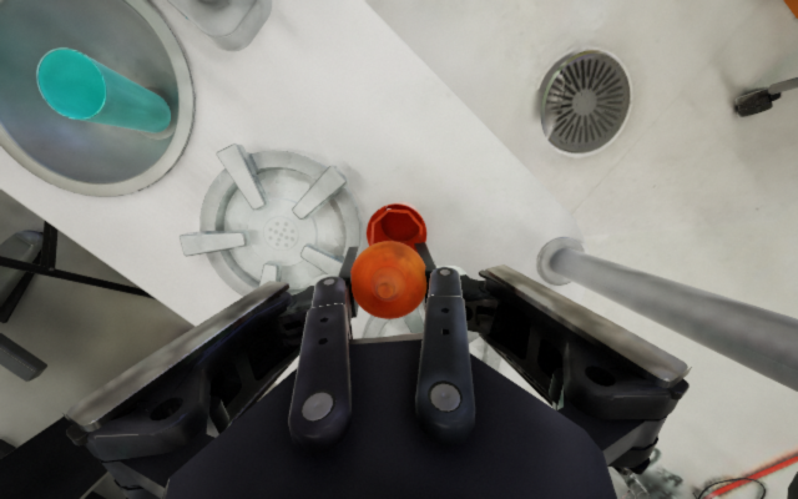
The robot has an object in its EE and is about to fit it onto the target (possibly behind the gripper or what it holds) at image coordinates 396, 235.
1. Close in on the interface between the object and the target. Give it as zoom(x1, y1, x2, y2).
zoom(300, 180, 490, 370)
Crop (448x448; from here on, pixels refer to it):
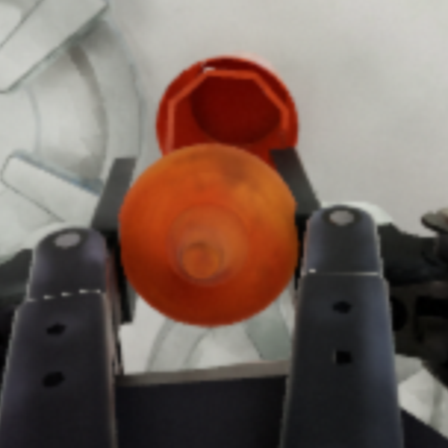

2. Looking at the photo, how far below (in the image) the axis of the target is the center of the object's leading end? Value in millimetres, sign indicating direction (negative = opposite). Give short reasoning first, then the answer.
Leading end at (209, 235), target at (227, 131)
Gap along the axis ≈ 26.9 mm
Pushed straight on, it lands at (210, 201)
Its miss has a component of 69.8 px down in the image
Scale that way ≈ 4.2 px/mm
Offset = 69.8 / 4.2 = 16.6 mm
So: 16.6

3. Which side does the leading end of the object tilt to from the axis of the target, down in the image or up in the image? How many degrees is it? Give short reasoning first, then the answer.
Leading end at (209, 235)
20 mm back along its center line: (209, 251)
If it were straight, that would be at (208, 272)
The difference has a component of 20.1 px up in the image
At about 5.89 px/mm, that's 20.1 / 5.89 = 3.4 mm
Its tail end leans asin(3.4 / 20) = 10° that way, so its leading end points down in the image
So: Down, 10°
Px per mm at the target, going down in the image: 4.3
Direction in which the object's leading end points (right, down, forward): [-0.04, -0.02, 1.00]
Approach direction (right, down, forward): [-0.03, -0.19, 0.98]
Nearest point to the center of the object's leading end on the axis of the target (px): (230, 150)
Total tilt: 10°
